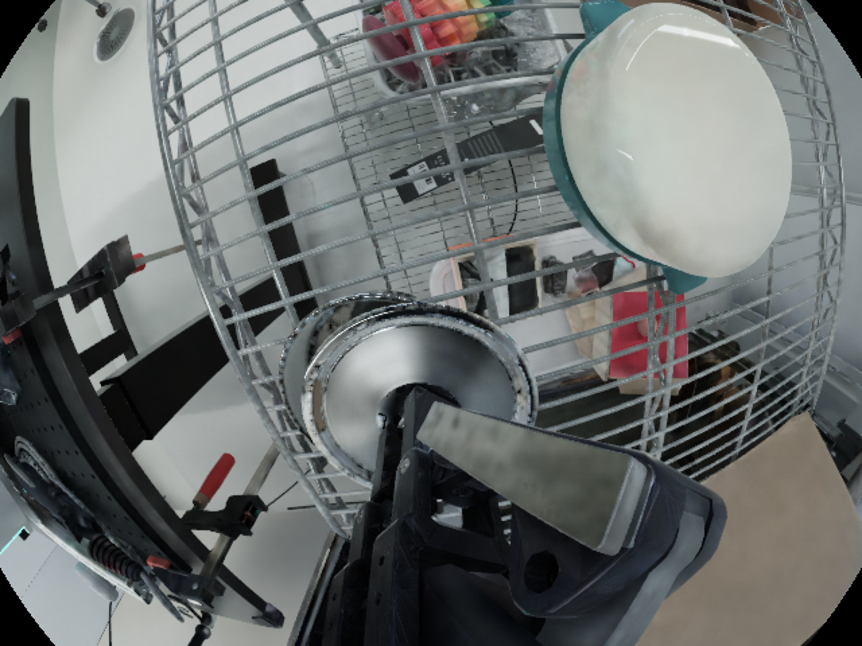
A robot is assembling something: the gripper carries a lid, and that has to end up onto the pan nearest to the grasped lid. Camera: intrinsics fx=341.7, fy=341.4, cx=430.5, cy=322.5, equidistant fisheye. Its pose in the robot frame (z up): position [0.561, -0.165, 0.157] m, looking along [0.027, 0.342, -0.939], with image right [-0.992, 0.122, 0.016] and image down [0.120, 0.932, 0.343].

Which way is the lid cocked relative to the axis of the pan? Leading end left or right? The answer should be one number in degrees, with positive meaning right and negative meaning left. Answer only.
-1
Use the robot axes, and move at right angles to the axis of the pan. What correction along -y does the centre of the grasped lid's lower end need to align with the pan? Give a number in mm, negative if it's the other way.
0.4
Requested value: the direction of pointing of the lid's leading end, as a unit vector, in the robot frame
[0.01, -0.01, -1.00]
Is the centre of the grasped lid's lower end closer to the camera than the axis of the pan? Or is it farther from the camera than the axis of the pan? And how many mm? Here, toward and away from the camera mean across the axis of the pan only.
4.7 mm closer
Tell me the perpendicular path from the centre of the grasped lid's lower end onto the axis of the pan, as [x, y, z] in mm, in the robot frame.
[19.2, -0.4, 0.0]
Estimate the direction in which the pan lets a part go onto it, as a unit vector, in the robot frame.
[0.00, 0.00, -1.00]
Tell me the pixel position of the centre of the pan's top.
(378, 398)
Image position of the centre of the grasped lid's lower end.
(419, 414)
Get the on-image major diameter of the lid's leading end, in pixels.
202
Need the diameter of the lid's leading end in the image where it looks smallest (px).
165
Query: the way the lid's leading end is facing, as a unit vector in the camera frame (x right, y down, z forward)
[-0.03, -0.35, 0.94]
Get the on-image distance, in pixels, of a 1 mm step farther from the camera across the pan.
1.8
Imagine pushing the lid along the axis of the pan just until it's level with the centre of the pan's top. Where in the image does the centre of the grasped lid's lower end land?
(420, 394)
